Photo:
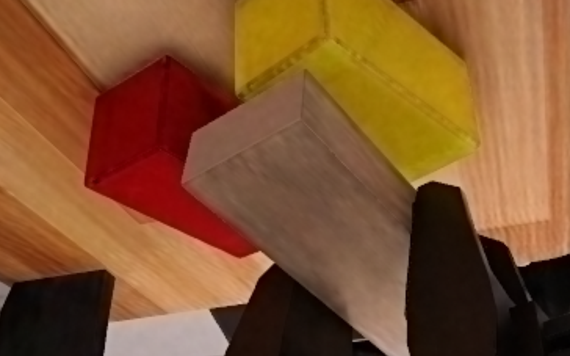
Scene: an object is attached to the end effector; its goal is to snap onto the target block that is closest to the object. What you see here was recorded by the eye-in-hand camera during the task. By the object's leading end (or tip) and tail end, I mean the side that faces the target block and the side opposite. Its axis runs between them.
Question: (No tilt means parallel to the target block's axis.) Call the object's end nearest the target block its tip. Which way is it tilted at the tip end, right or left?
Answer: right

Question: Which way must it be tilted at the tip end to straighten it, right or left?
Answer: left

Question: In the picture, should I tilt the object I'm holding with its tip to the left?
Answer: Yes

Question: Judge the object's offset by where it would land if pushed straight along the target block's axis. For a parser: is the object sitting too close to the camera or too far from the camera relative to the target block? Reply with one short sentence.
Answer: It is too far from the camera.

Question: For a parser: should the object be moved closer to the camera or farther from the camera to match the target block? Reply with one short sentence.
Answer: It should be moved closer to the camera.

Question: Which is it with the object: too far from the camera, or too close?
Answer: Too far from the camera, 4 mm.

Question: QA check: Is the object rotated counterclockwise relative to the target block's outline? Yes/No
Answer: No

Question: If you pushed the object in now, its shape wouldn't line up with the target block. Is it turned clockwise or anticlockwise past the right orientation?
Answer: It's turned clockwise past it.

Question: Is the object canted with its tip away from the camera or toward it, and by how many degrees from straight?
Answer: Tip away from the camera, 14°
